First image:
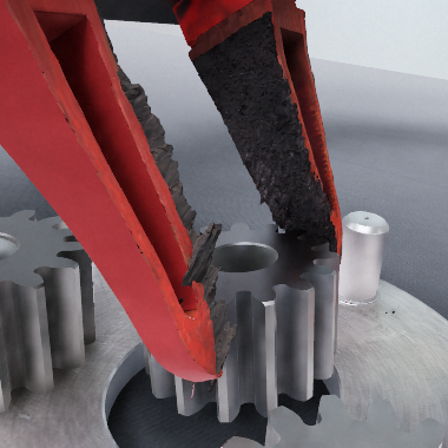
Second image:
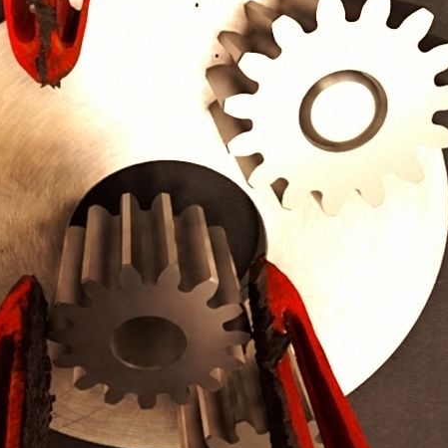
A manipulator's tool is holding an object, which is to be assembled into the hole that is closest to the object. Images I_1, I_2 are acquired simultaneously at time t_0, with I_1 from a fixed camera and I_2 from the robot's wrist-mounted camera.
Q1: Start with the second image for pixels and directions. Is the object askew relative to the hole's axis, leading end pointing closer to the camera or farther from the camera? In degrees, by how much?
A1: Closer, 7 deg
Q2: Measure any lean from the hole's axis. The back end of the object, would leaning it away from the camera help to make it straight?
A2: No
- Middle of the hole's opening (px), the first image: [229, 382]
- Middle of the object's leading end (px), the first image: [245, 356]
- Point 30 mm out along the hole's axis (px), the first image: [238, 266]
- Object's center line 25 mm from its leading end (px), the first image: [241, 257]
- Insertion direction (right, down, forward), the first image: [-0.15, 0.92, 0.37]
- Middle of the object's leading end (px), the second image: [144, 263]
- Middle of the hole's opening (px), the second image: [164, 253]
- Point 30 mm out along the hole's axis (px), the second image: [173, 333]
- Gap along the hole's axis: 3.9 mm
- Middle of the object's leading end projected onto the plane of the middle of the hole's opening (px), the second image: [144, 254]
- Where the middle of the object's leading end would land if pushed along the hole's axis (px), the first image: [243, 369]
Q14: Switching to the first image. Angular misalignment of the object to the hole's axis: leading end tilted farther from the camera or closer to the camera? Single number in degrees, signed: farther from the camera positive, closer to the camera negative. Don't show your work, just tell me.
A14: -4
